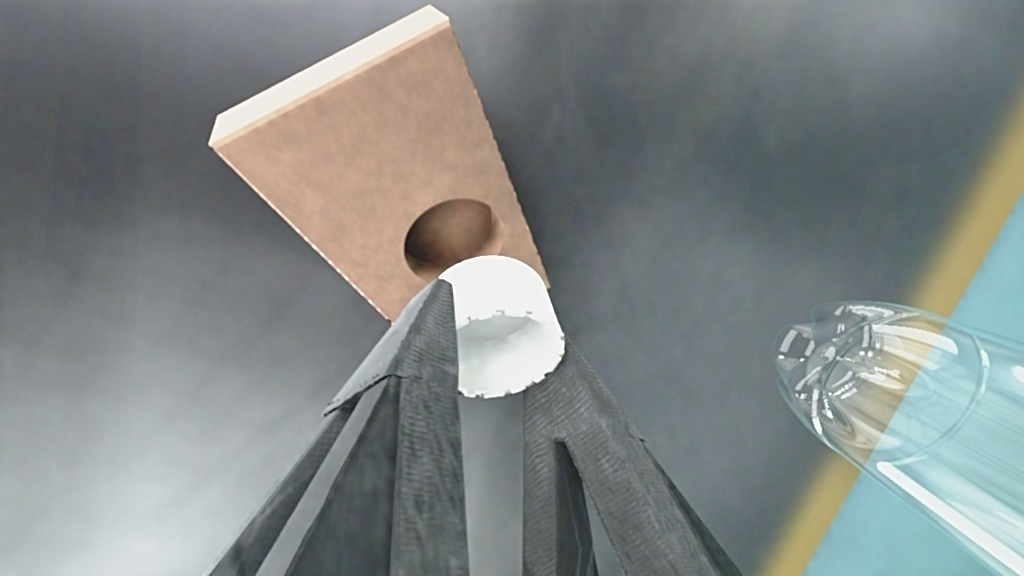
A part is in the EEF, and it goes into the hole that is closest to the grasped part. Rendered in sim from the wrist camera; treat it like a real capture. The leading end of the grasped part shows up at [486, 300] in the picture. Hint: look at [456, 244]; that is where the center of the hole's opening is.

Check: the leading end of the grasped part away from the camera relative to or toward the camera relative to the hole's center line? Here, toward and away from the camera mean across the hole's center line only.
toward
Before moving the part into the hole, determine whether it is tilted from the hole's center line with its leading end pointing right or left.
right
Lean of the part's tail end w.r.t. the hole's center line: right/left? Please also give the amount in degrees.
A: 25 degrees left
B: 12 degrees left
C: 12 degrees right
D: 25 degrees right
B
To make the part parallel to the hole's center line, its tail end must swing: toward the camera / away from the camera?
away
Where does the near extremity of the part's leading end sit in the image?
[466, 258]
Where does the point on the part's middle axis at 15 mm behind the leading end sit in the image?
[494, 347]
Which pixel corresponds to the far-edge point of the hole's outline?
[472, 277]
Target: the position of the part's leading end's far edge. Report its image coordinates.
[502, 334]
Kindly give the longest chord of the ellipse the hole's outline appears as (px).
104 px
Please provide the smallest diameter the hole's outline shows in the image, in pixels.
81 px
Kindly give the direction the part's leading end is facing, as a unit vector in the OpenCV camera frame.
[-0.17, -0.68, 0.71]
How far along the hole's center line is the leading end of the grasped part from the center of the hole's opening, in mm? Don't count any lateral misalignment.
27.2 mm
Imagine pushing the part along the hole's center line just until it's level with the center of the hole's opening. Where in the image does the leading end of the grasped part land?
[455, 239]
